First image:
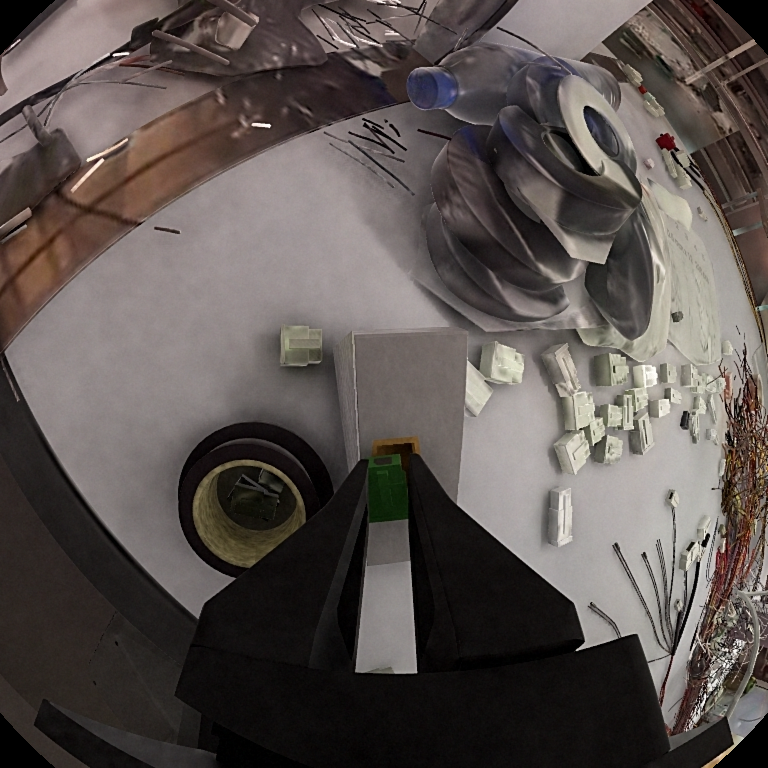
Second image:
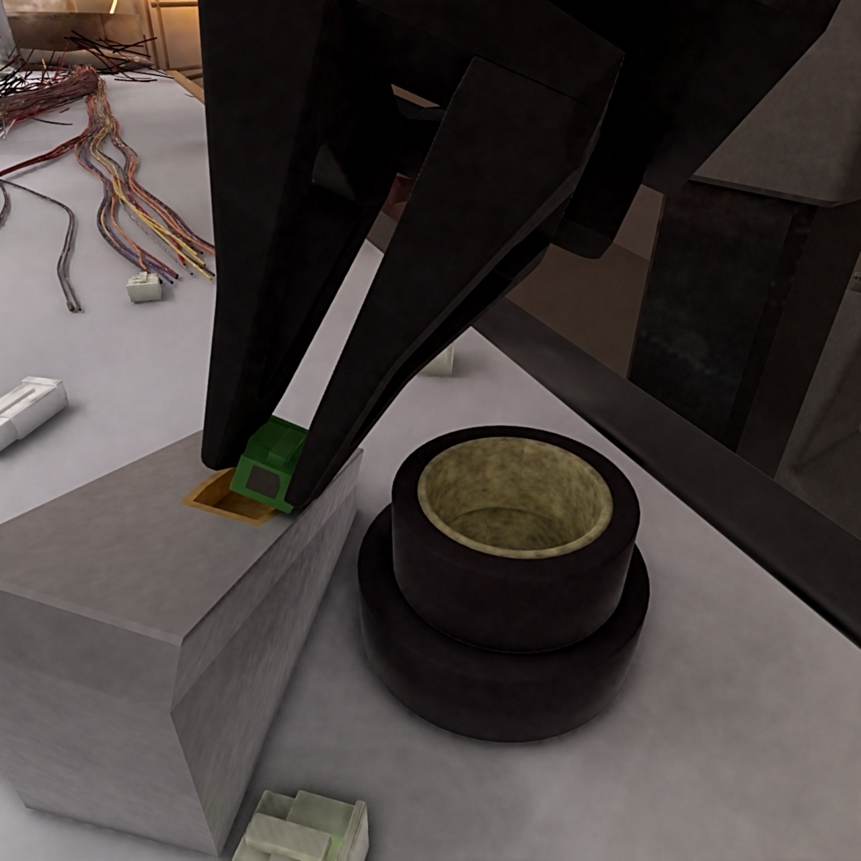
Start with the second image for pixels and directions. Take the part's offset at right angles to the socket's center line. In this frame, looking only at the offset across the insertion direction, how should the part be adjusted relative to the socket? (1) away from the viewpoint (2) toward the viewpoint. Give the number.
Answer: 2
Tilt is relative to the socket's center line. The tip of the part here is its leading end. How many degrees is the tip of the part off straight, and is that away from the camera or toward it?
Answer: 4.9°, away from the camera
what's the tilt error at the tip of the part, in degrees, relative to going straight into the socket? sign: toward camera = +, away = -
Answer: -4.9°
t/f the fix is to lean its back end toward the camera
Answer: false
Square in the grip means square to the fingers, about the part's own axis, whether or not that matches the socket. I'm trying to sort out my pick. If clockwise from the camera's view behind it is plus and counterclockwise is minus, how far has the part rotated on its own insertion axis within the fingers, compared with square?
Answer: -7.8°
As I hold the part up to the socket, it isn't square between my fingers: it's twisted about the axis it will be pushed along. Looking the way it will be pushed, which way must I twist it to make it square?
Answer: Clockwise
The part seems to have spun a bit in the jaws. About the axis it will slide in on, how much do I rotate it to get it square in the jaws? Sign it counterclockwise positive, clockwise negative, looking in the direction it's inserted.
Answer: -7.8°
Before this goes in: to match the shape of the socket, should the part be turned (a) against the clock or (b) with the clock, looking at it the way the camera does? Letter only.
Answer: b
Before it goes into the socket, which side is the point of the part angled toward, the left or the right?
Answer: It's angled toward the left.
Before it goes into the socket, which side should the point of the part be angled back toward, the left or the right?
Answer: It should be angled back toward the right.
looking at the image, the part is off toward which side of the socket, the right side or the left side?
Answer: the right side
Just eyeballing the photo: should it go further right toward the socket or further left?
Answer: It should go further left.
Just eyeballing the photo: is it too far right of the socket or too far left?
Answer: It's too far right.
